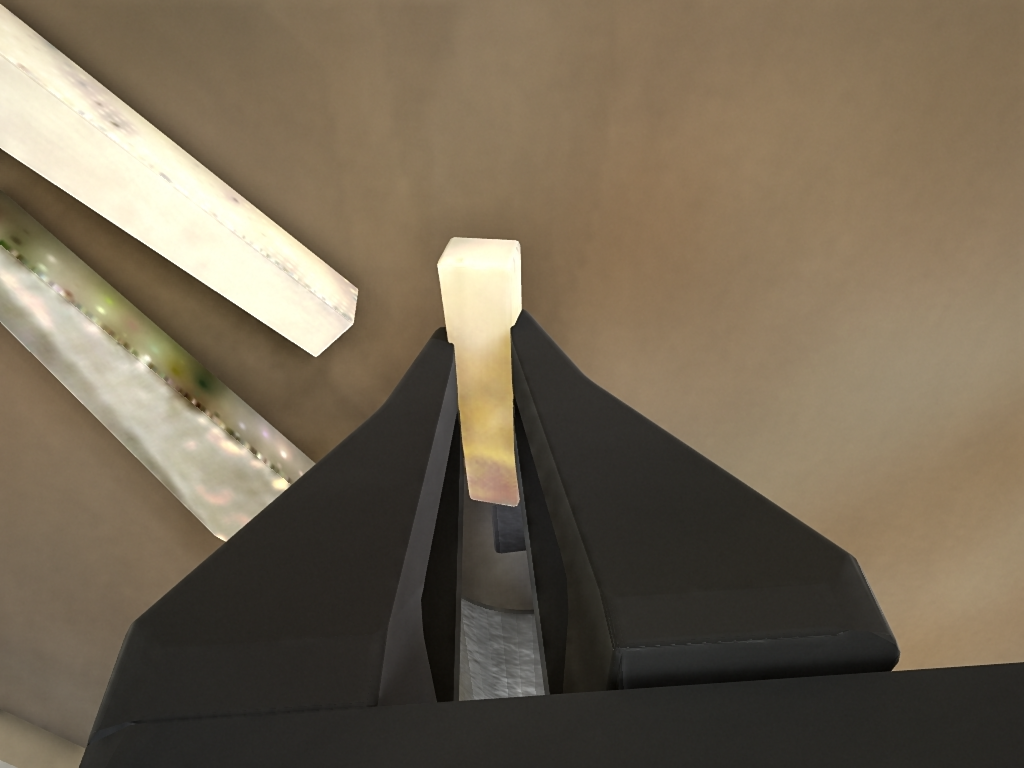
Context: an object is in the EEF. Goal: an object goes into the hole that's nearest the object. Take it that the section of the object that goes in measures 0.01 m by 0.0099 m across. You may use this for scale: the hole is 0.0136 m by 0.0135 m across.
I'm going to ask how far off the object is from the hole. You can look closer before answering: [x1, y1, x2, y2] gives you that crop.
[300, 270, 690, 660]
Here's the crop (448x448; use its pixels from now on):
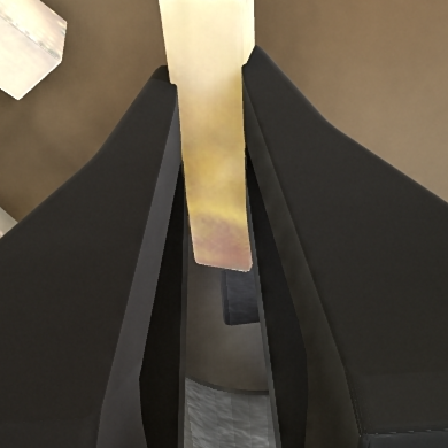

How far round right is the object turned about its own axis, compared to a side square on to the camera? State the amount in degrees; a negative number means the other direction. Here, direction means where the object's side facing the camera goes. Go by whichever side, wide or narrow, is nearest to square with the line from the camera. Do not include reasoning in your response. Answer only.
-12

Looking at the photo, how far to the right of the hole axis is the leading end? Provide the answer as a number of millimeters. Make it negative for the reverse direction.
-5

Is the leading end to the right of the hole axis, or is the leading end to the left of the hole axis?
Left

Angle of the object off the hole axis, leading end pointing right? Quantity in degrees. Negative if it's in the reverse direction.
0

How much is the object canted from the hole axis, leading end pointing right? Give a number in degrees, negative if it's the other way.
0

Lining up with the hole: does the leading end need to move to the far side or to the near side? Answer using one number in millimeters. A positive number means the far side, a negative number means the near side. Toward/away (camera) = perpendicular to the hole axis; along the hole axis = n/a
+3

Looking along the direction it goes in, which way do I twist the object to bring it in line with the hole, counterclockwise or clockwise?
Twist it 13° counterclockwise.

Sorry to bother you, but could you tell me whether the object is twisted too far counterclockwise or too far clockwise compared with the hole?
Clockwise

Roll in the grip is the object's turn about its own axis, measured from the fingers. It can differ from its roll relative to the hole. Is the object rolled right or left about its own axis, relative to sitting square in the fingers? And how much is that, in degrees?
11° left

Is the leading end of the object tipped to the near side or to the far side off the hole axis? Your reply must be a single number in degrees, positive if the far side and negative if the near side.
-1
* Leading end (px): [228, 251]
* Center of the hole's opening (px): [260, 292]
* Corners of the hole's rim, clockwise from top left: [218, 268], [293, 261], [305, 318], [223, 326]
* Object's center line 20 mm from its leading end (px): [221, 148]
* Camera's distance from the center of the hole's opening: 14.3 cm
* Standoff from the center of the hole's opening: 13 mm
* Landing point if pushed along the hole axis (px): [233, 307]
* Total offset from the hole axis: 6 mm
